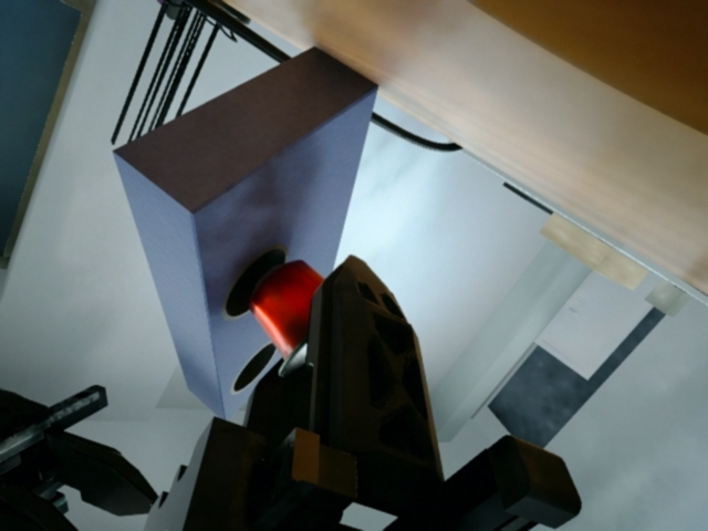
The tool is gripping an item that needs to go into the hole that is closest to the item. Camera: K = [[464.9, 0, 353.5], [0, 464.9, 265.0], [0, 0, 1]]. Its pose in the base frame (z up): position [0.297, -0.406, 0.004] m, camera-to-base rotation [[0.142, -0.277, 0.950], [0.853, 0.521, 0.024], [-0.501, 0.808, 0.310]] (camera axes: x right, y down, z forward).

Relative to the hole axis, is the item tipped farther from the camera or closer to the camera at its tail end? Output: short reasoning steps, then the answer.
Leading end at [268, 277]
10 mm back along its center line: [289, 298]
If it were straight, that would be at [291, 294]
The difference has a component of 0.5 px farther from the camera
At about 0.92 px/mm, that's 0.5 / 0.92 = 0.5 mm
Its tail end leans asin(0.5 / 10) = 3° that way, so its leading end points closer to the camera
So: farther
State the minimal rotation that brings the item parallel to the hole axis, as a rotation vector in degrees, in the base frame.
[-8, -2, -1]
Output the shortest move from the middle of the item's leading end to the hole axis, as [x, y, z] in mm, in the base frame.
[-1.9, -0.5, 3.4]
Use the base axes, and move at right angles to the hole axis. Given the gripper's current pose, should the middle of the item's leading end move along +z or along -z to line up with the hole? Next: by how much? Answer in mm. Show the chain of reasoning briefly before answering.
Move down in the image ≈ 3.9 mm, along [-0.44, -0.12, 0.89]
Move farther from the camera ≈ -0.2 mm, along [0.86, 0.24, 0.46]
z: 3.9 × 0.89 + -0.2 × 0.46 = 3.4 mm
So: +z, 3.4 mm
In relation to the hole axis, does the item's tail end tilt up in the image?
no
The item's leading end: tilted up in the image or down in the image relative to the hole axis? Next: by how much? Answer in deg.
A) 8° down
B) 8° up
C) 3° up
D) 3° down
B
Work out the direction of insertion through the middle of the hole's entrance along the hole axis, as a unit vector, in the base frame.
[0.27, -0.96, 0.00]
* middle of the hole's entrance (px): [257, 282]
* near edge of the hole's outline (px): [243, 272]
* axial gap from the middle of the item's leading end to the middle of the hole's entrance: 1.8 mm
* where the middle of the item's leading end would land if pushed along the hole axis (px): [264, 273]
